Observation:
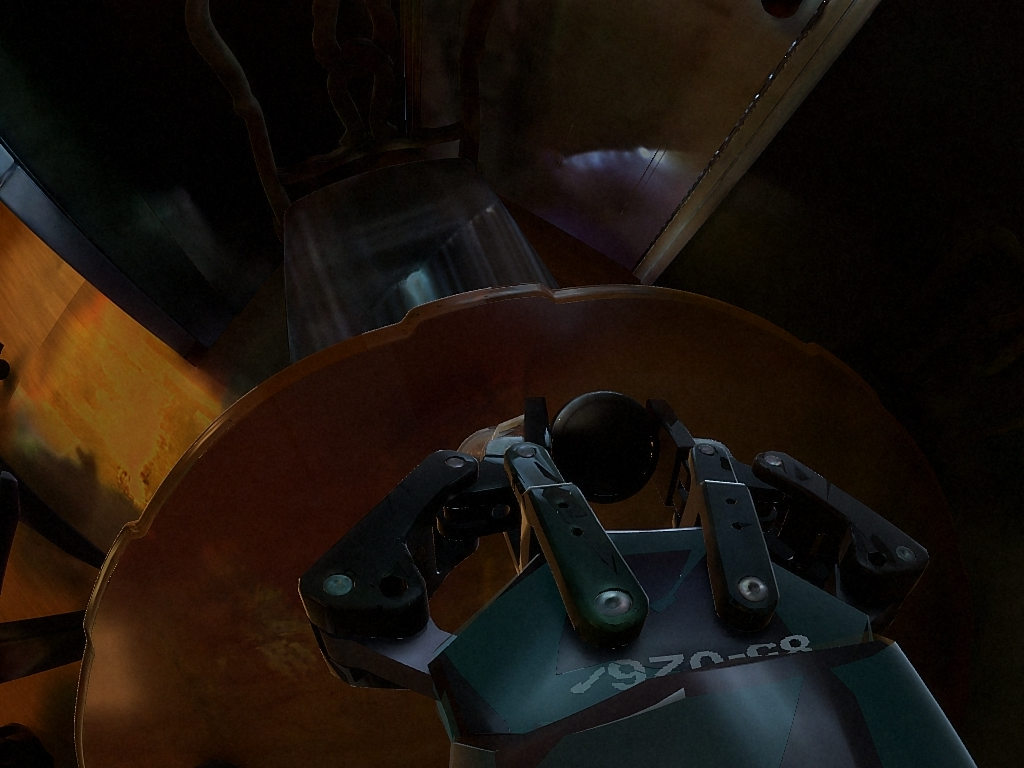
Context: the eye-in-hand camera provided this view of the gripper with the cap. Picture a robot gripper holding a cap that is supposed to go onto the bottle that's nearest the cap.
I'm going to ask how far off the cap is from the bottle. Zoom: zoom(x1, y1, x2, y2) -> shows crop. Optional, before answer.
zoom(430, 320, 720, 610)
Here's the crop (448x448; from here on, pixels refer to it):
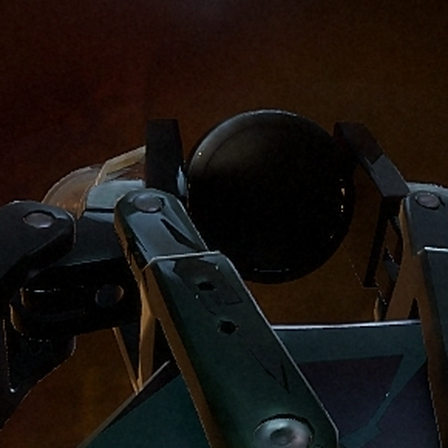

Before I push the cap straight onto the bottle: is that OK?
Not yet. Tilt the cap's back end 7 deg to the right and 15 deg toward the top of the picture, pivoting on its leading end. Move the cap 19.4 mm to the left and 1.5 mm toward the top of the picture. Then guide it straight on.

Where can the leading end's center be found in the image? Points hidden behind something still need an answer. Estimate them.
[256, 190]

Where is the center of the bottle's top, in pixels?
[147, 202]

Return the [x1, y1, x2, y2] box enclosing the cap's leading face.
[179, 112, 331, 267]

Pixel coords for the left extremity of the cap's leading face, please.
[178, 188]

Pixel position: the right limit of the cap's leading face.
[331, 191]

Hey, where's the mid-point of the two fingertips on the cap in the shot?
[250, 158]

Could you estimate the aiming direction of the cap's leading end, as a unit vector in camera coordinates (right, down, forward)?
[-0.02, 0.04, 1.00]

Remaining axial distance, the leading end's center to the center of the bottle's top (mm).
Can't tell exactly when looking along the axis: probably 23 to 43 mm. A side view would help.

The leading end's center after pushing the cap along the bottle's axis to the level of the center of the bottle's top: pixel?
[221, 209]

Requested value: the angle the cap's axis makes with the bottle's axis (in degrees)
16 deg
